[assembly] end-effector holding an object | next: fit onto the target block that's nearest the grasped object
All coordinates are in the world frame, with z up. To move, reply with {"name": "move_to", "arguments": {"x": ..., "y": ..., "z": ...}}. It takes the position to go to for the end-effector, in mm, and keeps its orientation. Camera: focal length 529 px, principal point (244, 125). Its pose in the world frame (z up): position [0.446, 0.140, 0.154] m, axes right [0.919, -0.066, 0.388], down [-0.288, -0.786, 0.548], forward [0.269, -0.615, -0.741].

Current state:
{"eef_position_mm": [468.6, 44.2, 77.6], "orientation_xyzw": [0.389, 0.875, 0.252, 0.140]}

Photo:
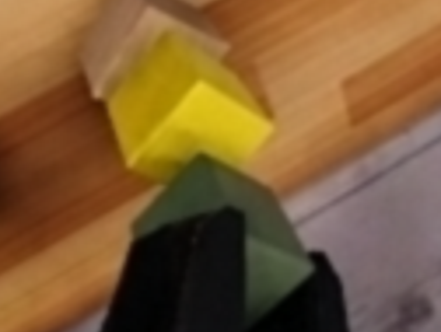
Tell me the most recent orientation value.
[0.389, 0.875, 0.252, 0.140]
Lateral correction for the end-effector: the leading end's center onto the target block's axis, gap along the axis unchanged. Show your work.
Now at [468.6, 44.2, 77.6]
Move by [3.9, 15.3, 0.0]
x: 468.6 + 3.9 = 472.5
y: 44.2 + 15.3 = 59.5
z: 77.6 + 0.0 = 77.6
=> {"name": "move_to", "arguments": {"x": 472.5, "y": 59.5, "z": 77.6}}
